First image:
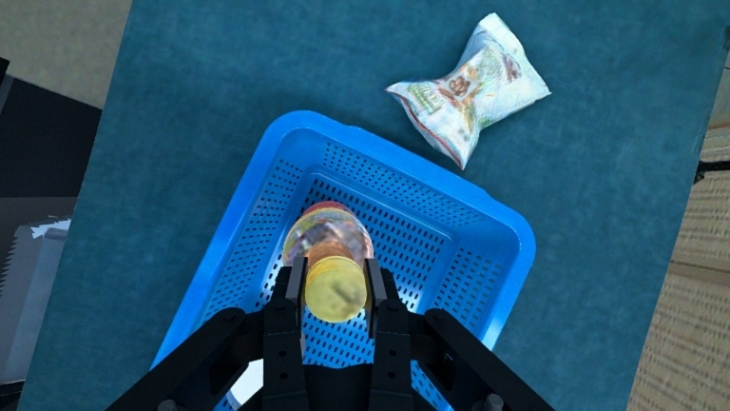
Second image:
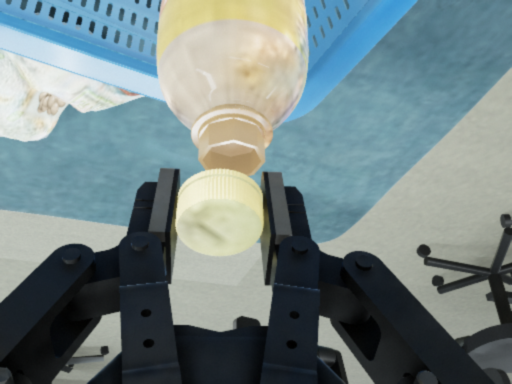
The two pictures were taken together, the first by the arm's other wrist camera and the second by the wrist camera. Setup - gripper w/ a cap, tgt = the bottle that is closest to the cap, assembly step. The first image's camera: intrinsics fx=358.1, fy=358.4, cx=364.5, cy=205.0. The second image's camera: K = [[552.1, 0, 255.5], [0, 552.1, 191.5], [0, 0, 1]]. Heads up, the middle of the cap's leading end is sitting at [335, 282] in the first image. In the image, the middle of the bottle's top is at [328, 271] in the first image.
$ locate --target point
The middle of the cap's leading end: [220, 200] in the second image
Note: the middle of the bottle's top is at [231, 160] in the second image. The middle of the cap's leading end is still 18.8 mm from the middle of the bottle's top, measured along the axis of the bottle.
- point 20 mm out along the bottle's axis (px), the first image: [327, 280]
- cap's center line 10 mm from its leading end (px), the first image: [335, 292]
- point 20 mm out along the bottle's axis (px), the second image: [232, 206]
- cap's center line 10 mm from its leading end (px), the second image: [220, 221]
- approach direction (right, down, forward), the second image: [-0.03, -0.84, 0.55]
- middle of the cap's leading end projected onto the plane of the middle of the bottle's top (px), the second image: [220, 157]
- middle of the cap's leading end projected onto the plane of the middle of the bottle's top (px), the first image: [335, 274]

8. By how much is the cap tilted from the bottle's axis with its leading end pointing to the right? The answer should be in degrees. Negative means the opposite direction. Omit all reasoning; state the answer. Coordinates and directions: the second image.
0

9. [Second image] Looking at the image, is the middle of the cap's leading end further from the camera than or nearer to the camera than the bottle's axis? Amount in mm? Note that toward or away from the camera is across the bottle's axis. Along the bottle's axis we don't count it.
nearer, 2 mm

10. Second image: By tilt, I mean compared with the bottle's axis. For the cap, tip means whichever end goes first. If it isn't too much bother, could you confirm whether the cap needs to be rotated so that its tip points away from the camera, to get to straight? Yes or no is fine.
No

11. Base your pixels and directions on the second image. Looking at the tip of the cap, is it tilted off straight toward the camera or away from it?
Away

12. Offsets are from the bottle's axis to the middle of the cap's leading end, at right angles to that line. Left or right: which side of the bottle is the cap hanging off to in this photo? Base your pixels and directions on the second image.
left

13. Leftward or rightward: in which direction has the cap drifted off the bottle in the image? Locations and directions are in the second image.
Leftward
